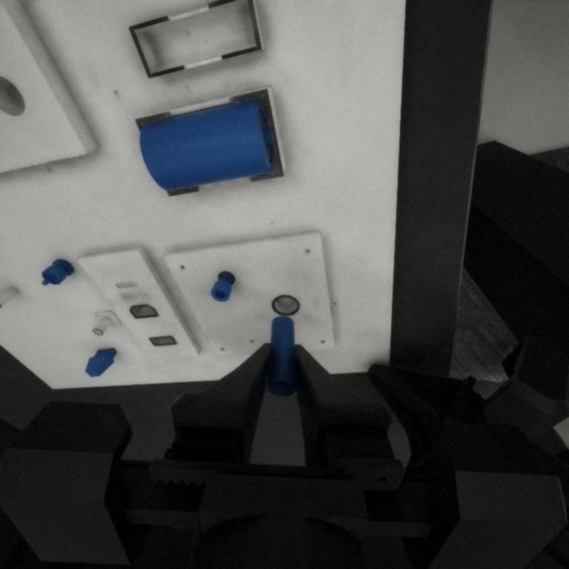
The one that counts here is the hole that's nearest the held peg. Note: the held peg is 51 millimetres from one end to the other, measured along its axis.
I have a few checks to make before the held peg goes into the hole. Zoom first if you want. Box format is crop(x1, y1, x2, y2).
crop(200, 280, 340, 420)
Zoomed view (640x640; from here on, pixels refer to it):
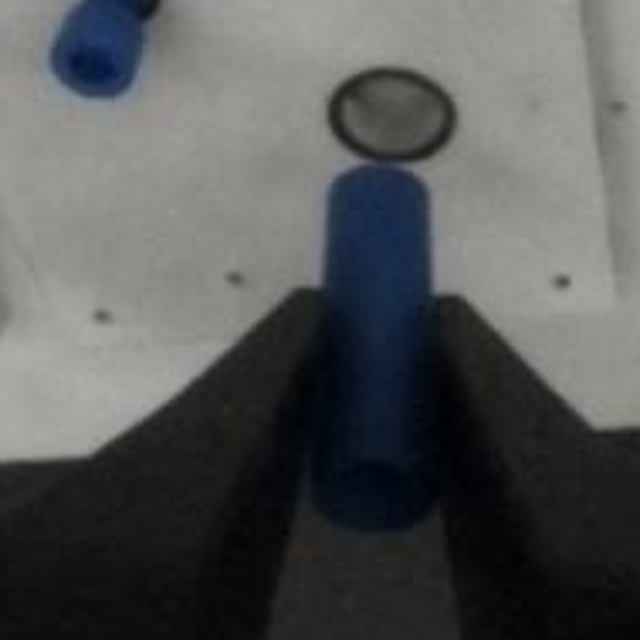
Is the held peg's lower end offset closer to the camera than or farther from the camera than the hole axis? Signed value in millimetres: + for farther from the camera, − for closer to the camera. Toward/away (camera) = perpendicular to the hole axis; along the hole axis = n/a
-3
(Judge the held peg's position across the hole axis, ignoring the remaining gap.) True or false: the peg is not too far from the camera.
True
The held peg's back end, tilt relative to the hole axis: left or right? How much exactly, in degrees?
right, 3.1°
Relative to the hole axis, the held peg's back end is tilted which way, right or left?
right
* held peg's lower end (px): (378,198)
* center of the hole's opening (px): (391,117)
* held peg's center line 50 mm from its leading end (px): (370,494)
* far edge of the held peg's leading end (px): (375,233)
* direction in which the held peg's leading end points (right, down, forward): [0.02, -0.63, 0.78]
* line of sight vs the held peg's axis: 46.7°
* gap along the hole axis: 22 mm
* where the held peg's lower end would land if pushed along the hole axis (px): (388,102)
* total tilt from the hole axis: 3.2°
